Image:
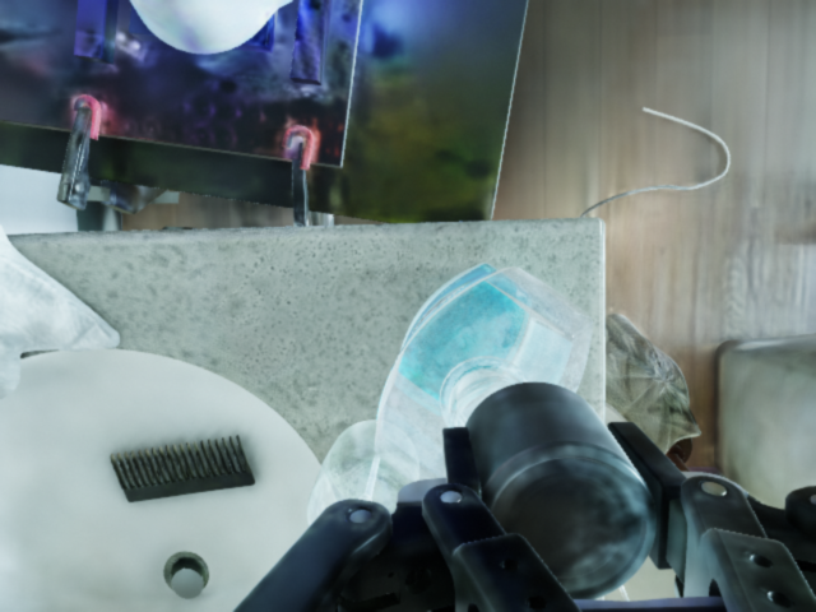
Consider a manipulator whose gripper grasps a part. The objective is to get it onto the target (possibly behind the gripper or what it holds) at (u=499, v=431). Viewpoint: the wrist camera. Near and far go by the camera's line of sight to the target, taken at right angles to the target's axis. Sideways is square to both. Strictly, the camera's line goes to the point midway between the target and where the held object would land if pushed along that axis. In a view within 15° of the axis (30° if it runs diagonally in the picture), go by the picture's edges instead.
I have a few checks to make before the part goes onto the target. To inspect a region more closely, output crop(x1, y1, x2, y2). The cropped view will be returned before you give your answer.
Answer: crop(380, 272, 720, 612)
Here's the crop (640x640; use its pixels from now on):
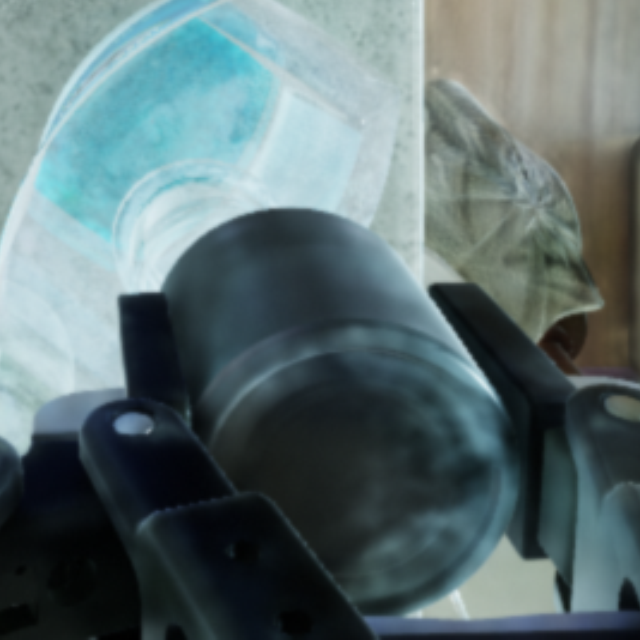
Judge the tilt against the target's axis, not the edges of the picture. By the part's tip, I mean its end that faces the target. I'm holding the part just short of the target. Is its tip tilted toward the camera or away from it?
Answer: Toward the camera.
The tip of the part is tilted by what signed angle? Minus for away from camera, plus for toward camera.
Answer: +5.2°
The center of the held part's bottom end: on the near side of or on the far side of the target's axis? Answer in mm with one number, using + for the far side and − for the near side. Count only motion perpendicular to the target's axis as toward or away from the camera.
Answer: -6.1
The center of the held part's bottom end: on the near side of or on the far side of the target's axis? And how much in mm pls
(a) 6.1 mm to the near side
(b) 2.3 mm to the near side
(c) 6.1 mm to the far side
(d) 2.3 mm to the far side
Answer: a
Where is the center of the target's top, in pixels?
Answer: (225, 301)
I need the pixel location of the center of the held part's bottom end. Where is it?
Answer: (287, 331)
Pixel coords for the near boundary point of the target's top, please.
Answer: (188, 222)
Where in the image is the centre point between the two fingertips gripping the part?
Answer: (290, 340)
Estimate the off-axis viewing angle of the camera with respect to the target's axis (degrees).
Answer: 19.0
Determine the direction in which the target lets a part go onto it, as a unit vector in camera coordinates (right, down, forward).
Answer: [0.03, -0.09, 1.00]
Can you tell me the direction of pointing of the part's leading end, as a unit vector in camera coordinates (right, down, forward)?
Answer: [0.03, -0.19, 0.98]
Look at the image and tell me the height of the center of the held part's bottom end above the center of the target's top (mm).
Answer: 42.6
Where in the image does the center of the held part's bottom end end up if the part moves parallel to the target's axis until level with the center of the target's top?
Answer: (248, 258)
